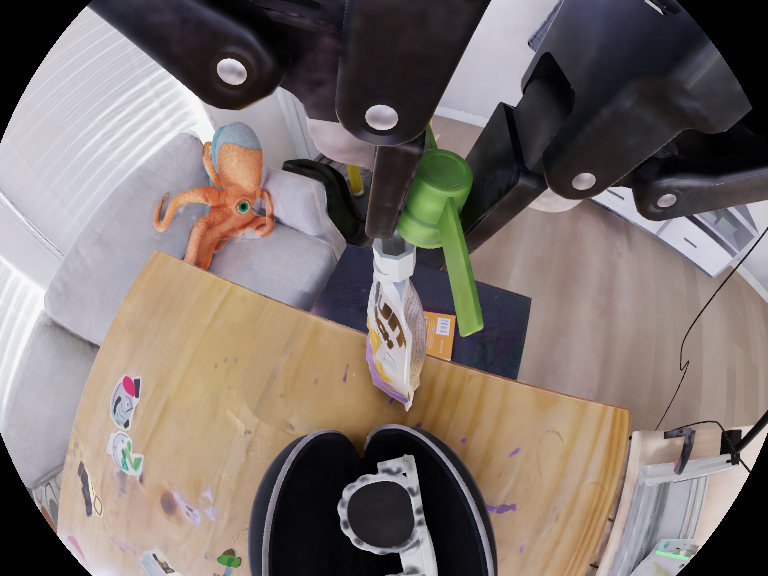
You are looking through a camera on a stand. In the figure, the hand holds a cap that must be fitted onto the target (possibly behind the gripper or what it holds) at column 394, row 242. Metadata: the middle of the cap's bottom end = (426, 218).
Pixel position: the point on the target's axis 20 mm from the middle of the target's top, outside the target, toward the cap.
(390, 189)
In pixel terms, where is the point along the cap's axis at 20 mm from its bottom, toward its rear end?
(443, 168)
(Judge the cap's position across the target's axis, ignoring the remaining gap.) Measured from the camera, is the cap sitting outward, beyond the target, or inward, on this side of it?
Outward
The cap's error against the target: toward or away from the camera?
Away
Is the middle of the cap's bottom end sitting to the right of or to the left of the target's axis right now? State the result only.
Right
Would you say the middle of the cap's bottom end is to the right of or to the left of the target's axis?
Right
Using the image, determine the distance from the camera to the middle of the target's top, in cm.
8.0 cm
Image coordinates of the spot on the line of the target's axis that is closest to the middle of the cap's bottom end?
(393, 223)
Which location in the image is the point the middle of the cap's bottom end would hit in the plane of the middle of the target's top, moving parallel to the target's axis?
(424, 237)
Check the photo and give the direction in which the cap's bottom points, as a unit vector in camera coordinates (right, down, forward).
[-0.06, 0.32, 0.95]
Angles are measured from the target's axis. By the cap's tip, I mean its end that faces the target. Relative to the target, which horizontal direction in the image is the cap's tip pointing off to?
Left
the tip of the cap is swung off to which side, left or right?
left
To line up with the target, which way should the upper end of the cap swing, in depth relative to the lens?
Away from the lens
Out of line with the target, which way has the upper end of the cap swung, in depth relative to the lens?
Toward the lens
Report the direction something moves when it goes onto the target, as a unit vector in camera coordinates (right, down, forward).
[0.07, 0.48, 0.88]
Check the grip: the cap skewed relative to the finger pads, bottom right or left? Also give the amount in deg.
Right, 4.8°
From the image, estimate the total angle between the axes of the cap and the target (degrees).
12.3°
